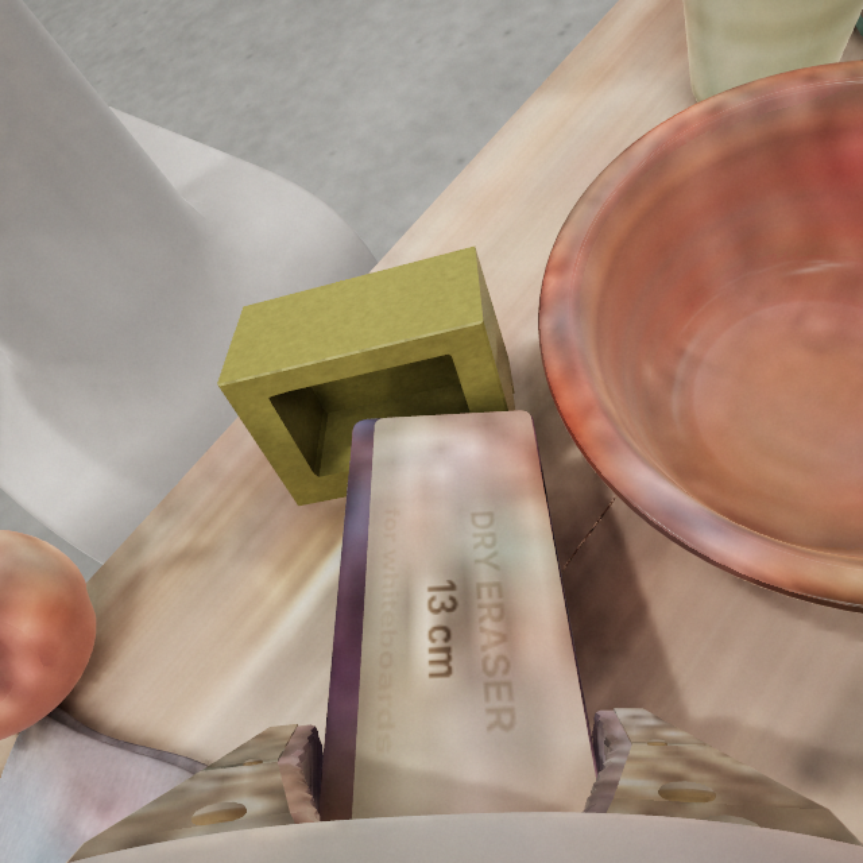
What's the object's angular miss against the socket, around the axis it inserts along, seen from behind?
13 degrees clockwise
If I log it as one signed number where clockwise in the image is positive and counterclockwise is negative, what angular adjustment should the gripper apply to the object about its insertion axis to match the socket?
-13°
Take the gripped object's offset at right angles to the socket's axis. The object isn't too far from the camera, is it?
Yes, it is.
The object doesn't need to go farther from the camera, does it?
No, it doesn't.
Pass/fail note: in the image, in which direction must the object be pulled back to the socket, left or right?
Left
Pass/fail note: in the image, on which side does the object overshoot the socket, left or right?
Right
